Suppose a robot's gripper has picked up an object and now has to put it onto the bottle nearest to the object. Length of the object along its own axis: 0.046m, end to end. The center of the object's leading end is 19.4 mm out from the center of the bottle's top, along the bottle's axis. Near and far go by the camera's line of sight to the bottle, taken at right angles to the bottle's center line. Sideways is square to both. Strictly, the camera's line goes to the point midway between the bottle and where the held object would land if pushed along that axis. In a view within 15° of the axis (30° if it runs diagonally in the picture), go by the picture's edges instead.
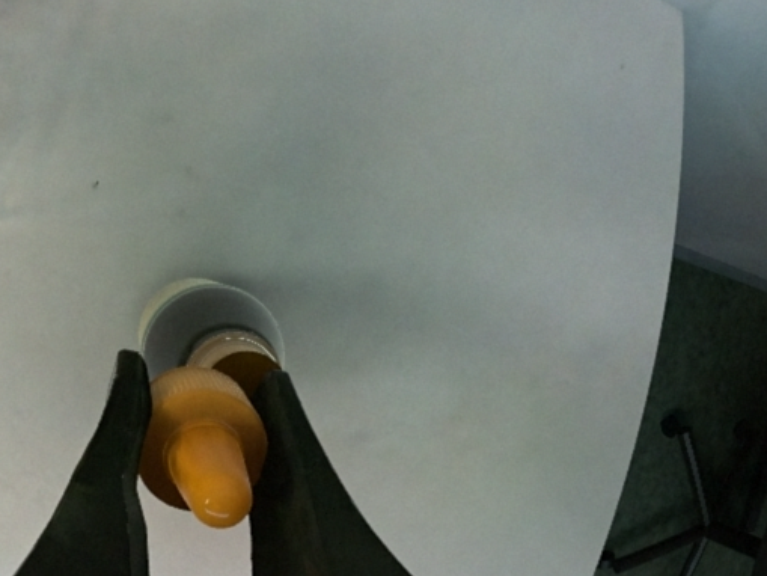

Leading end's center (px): (190, 424)
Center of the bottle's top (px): (245, 394)
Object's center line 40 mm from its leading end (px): (219, 496)
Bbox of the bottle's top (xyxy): [200, 350, 289, 437]
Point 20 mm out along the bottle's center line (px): (260, 411)
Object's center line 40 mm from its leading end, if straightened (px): (211, 480)
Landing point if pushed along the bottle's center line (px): (184, 406)
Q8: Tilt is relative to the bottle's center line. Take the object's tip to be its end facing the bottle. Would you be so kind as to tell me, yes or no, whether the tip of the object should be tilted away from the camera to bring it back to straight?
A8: Yes
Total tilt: 5.4°
